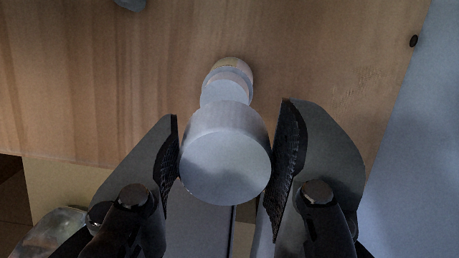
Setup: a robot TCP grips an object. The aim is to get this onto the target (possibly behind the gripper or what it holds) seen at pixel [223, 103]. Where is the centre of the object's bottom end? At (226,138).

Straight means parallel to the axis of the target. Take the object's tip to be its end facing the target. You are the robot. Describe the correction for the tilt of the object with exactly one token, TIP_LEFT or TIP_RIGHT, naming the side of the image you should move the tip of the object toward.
TIP_RIGHT

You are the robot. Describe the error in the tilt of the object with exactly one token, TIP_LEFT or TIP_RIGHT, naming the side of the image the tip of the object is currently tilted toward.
TIP_LEFT

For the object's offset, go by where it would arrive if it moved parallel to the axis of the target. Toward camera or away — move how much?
8 mm away from the camera.

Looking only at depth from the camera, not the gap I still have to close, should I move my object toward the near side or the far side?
Toward the far side.
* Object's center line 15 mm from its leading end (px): (225,157)
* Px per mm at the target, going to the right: 1.5
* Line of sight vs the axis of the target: 19°
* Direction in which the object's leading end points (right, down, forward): [0.01, -0.48, 0.88]
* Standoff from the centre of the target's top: 68 mm
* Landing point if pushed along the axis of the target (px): (235,94)
